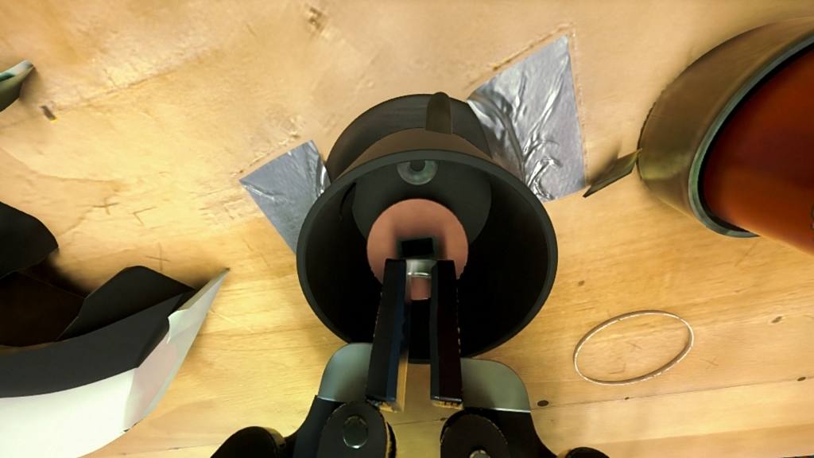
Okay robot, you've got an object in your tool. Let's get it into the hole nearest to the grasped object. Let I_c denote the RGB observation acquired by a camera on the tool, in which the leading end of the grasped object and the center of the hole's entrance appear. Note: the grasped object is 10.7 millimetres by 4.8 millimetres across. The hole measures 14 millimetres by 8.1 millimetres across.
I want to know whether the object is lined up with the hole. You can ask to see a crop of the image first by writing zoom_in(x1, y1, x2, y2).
zoom_in(400, 220, 500, 320)
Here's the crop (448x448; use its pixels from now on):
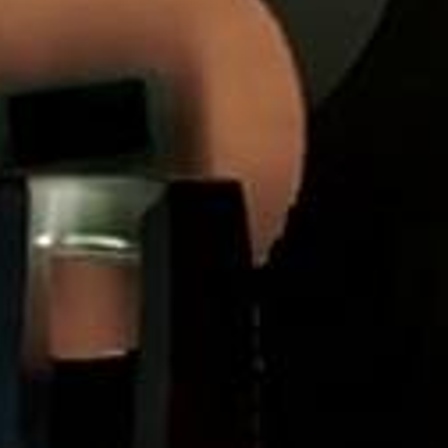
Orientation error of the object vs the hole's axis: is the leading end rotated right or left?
right
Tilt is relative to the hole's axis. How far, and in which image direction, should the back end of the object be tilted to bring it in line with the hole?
3° to the right
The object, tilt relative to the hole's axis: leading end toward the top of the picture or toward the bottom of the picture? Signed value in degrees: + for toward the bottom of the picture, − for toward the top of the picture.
13
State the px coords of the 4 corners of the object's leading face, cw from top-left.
[58, 204], [162, 209], [160, 265], [55, 259]
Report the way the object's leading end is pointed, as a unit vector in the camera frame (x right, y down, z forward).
[0.10, 0.22, 0.97]
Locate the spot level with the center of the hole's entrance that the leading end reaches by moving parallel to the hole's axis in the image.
[107, 223]
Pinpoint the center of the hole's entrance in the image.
[76, 129]
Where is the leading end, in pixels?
[108, 234]
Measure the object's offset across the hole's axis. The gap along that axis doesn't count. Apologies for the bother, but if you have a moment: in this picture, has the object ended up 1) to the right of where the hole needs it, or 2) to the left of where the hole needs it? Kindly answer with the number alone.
1
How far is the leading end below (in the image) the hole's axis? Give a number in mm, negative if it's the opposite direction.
8.6
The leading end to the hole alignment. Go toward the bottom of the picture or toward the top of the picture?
up
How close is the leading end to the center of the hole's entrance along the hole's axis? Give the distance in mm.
Hard to tell when looking along the axis: about 2 to 13 mm. A side view would help.
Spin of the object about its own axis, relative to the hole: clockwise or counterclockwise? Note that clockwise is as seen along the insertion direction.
clockwise
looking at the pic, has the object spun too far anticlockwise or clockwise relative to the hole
clockwise
